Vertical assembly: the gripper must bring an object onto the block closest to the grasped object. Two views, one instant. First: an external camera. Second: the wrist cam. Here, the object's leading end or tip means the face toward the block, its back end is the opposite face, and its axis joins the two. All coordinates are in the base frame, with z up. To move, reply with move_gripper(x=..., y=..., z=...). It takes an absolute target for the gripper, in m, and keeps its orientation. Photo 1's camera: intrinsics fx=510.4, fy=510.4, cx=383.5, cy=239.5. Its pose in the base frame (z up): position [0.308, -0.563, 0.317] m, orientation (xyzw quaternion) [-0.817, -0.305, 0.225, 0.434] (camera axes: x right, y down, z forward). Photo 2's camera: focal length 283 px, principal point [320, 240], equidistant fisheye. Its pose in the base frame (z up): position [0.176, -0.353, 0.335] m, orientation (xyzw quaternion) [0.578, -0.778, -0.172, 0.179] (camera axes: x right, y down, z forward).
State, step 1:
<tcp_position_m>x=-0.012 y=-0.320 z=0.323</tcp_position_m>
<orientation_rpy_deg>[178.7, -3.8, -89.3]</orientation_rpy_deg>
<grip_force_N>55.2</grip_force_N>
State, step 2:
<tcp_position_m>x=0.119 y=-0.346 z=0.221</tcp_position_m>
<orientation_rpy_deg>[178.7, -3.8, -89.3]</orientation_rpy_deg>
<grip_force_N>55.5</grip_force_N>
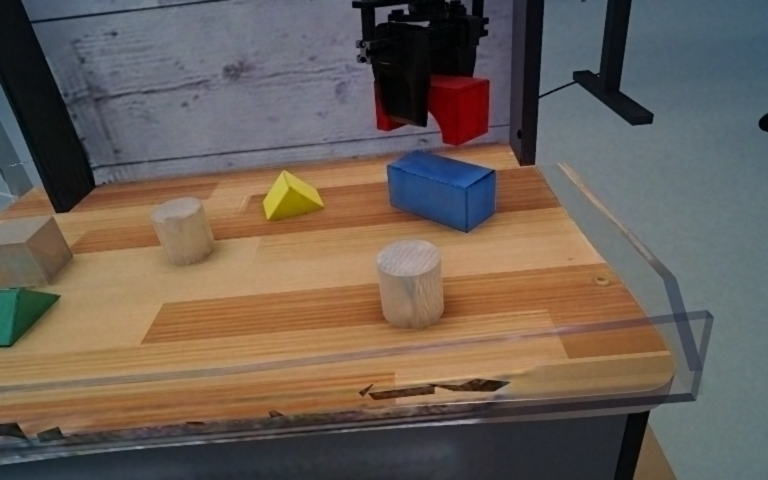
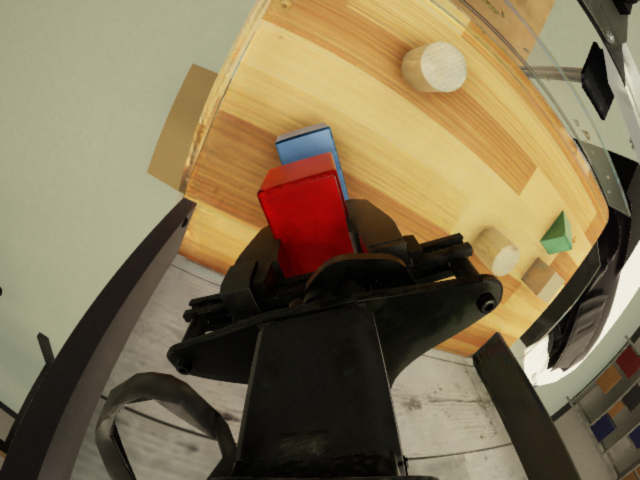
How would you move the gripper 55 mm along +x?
move_gripper(x=0.174, y=-0.346, z=0.221)
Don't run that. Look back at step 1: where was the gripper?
x=-0.012 y=-0.320 z=0.323
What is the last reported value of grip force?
55.5 N
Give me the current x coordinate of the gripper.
0.119 m
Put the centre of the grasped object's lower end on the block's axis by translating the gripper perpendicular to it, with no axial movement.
move_gripper(x=0.127, y=-0.350, z=0.221)
